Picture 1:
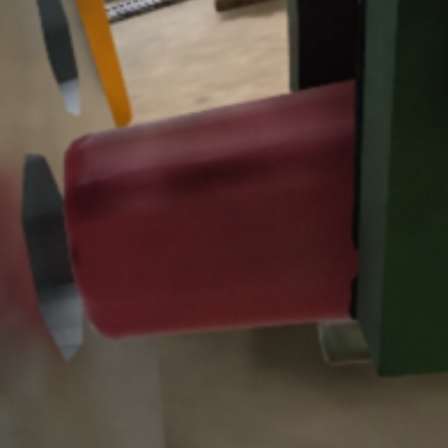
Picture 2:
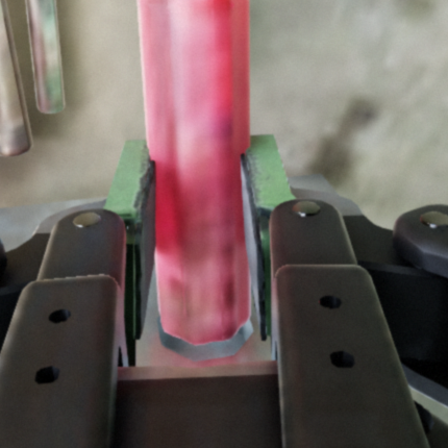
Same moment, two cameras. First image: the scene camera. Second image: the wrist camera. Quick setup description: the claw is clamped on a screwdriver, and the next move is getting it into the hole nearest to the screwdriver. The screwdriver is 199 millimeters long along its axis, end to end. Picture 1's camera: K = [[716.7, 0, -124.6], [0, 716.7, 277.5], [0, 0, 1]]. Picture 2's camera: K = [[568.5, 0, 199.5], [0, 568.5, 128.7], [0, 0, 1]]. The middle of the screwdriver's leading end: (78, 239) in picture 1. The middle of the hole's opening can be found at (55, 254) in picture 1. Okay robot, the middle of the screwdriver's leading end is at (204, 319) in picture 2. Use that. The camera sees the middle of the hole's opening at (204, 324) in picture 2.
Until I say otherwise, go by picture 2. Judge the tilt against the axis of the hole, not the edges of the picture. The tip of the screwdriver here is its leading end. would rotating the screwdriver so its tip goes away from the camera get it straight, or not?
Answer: yes
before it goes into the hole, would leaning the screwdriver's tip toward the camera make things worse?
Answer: yes
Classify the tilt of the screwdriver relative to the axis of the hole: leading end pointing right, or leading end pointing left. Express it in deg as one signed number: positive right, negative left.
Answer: +1
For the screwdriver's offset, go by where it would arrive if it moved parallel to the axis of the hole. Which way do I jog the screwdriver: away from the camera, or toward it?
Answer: away
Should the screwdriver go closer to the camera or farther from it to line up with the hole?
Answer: Farther
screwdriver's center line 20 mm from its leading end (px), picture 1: (274, 209)
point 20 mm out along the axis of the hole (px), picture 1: (242, 220)
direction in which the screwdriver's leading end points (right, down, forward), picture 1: [-0.91, 0.13, 0.40]
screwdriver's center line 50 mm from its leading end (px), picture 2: (195, 135)
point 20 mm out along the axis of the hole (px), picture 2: (203, 260)
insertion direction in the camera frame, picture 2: [0.02, 0.92, 0.39]
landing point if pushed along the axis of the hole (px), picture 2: (204, 328)
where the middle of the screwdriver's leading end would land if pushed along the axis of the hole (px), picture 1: (51, 244)
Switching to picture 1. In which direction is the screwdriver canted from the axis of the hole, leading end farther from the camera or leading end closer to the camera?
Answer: closer
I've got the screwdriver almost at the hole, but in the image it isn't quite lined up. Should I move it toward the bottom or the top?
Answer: bottom
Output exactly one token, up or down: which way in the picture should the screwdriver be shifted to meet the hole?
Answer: down
